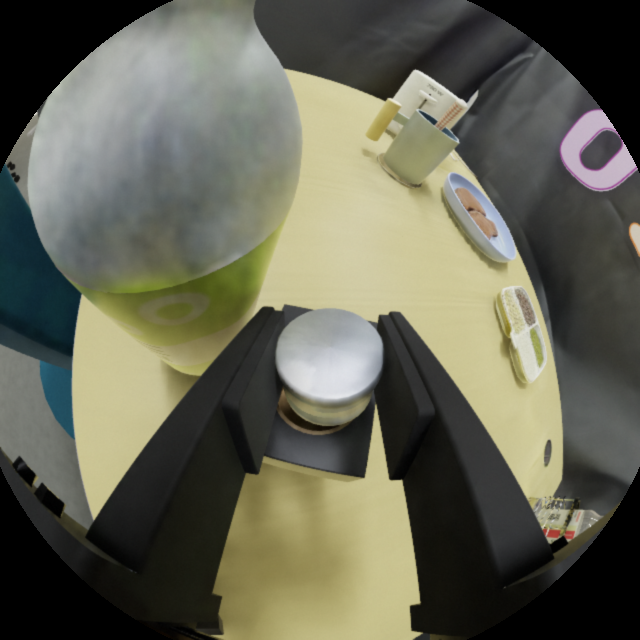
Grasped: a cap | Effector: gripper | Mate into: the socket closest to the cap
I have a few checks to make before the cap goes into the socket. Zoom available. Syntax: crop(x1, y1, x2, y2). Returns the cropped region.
crop(230, 320, 390, 480)
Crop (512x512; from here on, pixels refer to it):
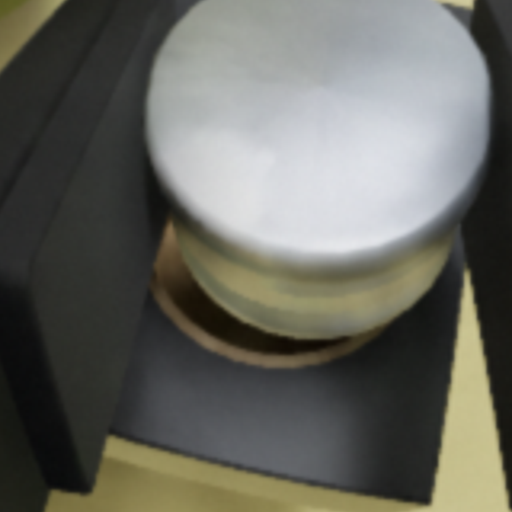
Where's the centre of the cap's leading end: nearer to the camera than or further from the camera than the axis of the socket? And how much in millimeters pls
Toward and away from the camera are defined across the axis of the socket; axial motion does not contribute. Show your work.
Leading end at [315, 207], socket at [281, 227]
Gap along the axis ≈ 15.8 mm
Pushed straight in, it lands at [304, 261]
Its miss has a component of 30.0 px nearer to the camera
Scale that way ≈ 7.49 px/mm
Offset = 30.0 / 7.49 = 4.0 mm
Answer: Nearer, 4.0 mm
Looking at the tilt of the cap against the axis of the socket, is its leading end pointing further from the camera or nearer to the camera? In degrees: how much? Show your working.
If it were straight, the cap would be seen about 25° from end-on
It's seen about 25° from end-on
Its tail end leans 25 - 25 = 0°
Answer: 0 deg
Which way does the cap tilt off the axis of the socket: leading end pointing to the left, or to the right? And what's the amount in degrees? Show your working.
Leading end at [315, 207]
20 mm back along its center line: [320, 103]
If it were straight, that would be at [335, 103]
The difference has a component of 14.6 px to the left
At about 12.32 px/mm, that's 14.6 / 12.32 = 1.2 mm
Its tail end leans asin(1.2 / 20) = 3° that way, so its leading end points to the right
Answer: Right, 3 deg
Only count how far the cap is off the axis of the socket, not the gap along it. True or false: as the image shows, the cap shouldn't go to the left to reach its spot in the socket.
False
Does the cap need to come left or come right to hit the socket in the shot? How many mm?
Left, 3.4 mm
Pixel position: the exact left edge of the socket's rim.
[151, 205]
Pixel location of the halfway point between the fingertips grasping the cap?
[320, 78]
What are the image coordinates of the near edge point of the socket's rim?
[260, 353]
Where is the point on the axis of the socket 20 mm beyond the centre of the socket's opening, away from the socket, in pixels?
[290, 149]
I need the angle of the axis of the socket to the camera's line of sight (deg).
24 deg
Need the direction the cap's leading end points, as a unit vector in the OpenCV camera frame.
[0.01, 0.64, 0.77]
